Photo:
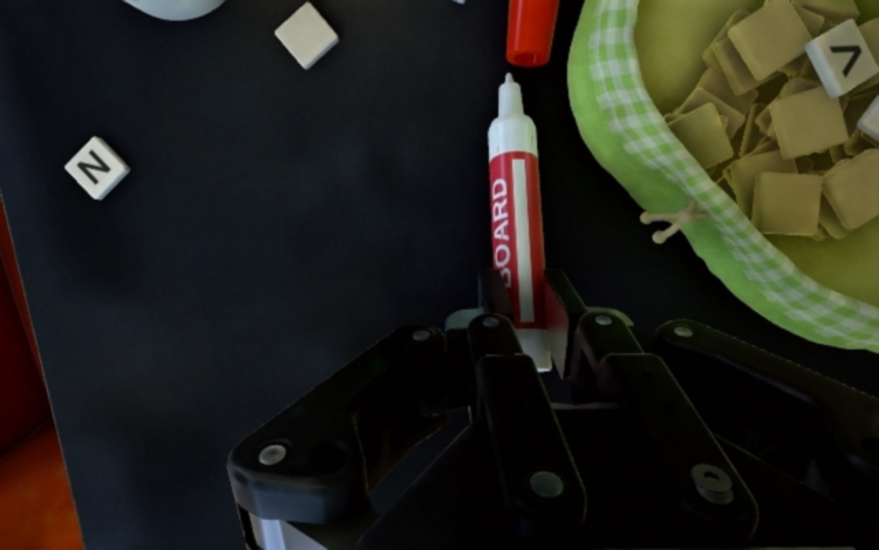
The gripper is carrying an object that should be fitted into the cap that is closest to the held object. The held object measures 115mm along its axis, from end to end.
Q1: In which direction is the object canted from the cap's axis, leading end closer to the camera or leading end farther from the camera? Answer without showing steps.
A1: farther
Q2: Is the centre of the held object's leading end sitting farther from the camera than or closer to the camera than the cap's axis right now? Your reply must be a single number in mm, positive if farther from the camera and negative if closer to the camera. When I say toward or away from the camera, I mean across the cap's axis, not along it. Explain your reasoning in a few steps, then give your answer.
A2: Leading end at (508, 74), cap at (527, 59)
Gap along the axis ≈ 4.5 mm
Pushed straight in, it lands at (510, 62)
Its miss has a component of 4.4 px farther from the camera
Scale that way ≈ 1.03 px/mm
Offset = 4.4 / 1.03 = 4.3 mm
So: 4.3
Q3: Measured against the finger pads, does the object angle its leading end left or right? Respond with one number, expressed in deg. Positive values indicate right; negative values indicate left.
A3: 0
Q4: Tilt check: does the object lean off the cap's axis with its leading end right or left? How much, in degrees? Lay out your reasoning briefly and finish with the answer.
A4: Leading end at (508, 74)
50 mm back along its center line: (515, 192)
If it were straight, that would be at (494, 201)
The difference has a component of 19.7 px right
At about 2.62 px/mm, that's 19.7 / 2.62 = 7.5 mm
Its tail end leans asin(7.5 / 50) = 9° that way, so its leading end points left
So: 9 degrees left
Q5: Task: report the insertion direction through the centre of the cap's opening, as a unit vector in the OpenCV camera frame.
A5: [0.11, -0.99, -0.05]
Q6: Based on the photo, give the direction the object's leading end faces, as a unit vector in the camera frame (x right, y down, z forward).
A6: [-0.01, -0.97, 0.24]
